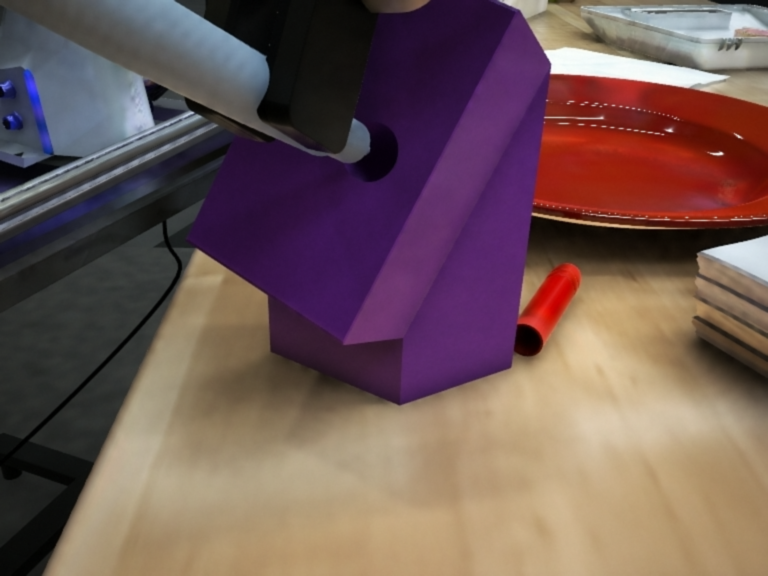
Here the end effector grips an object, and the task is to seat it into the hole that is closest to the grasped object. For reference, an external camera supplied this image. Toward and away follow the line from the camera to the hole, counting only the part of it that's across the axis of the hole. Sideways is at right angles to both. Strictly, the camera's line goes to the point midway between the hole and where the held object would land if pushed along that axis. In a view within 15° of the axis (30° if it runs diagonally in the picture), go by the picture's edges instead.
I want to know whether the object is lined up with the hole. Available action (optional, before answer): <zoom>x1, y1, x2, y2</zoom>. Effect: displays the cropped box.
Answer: <zoom>290, 110, 420, 240</zoom>
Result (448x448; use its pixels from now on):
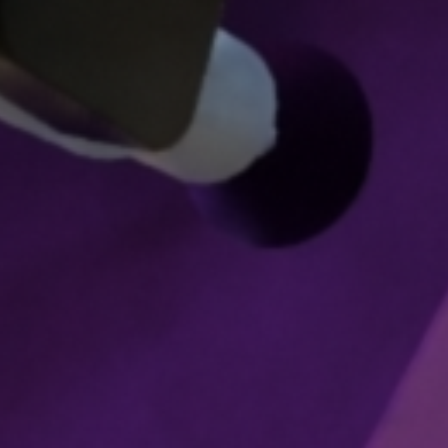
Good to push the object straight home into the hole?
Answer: Yes. It's lined up and straight, so slide it straight in.
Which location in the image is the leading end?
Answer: (263,139)
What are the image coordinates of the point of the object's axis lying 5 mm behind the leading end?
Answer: (233,123)
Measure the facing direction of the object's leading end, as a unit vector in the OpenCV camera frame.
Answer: [0.36, 0.03, 0.93]
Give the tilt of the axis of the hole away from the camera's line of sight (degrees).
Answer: 25.9
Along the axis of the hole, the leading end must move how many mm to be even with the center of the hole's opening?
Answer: 2.3 mm
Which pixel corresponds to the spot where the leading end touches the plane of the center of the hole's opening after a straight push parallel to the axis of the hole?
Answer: (277,145)
